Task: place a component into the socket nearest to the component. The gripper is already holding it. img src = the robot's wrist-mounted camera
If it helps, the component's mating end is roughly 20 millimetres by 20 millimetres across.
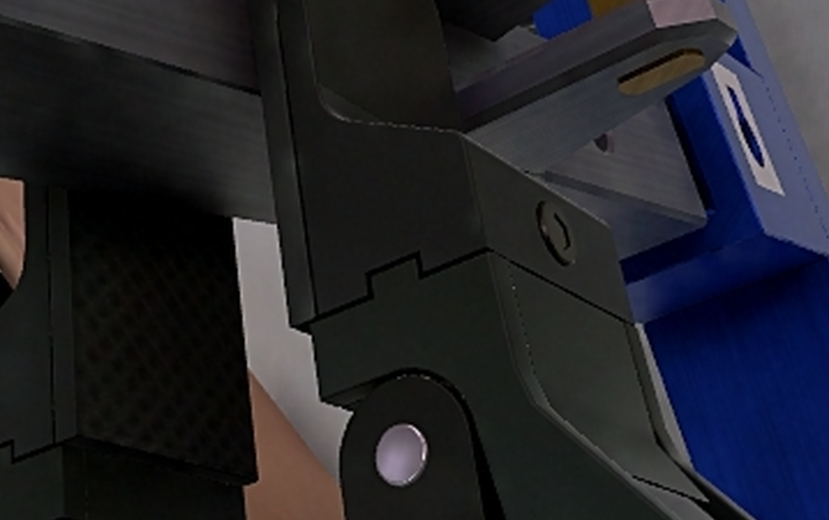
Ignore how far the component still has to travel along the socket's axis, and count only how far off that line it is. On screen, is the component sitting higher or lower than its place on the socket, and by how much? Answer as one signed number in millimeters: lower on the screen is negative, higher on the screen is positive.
-2 mm

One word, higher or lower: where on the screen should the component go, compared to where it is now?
higher

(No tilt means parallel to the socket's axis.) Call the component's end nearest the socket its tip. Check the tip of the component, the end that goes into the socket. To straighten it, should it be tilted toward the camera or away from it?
Away from it

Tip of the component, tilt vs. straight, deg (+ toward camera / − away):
4°

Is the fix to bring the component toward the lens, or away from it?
Away from the lens, 3 mm.

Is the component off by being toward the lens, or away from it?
Toward the lens, 3 mm.

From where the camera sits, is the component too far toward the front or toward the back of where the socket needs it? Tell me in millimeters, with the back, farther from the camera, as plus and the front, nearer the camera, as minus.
-3 mm
